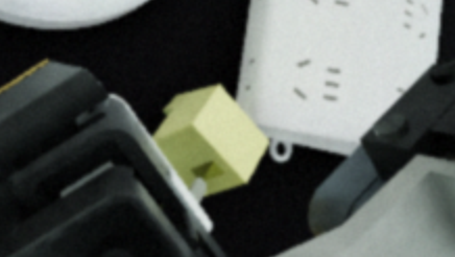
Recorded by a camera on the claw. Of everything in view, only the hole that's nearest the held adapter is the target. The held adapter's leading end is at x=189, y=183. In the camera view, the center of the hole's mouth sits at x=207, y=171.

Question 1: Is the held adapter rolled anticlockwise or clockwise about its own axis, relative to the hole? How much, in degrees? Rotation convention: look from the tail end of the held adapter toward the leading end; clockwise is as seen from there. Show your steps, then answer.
Across its leading end, its midline runs from x=185, y=177 to x=193, y=189
Matched to the hole, that would run from x=184, y=178 to x=195, y=189
So it's rolled about 12° clockwise
=> Clockwise, 12°

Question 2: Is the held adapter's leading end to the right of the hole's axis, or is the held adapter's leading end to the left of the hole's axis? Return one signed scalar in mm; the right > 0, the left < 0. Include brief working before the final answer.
Leading end at x=189, y=183, hole at x=207, y=171
Gap along the axis ≈ 9.3 mm
Pushed straight in, it lands at x=200, y=167
Its miss has a component of 8.0 px to the left
Scale that way ≈ 2.51 px/mm
Offset = 8.0 / 2.51 = 3.2 mm
=> -3.2

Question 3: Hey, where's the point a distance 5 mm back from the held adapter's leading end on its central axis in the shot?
x=184, y=192

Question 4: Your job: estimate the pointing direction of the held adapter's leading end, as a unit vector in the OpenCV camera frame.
[0.41, -0.61, 0.68]

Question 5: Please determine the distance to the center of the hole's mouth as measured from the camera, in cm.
24.0 cm
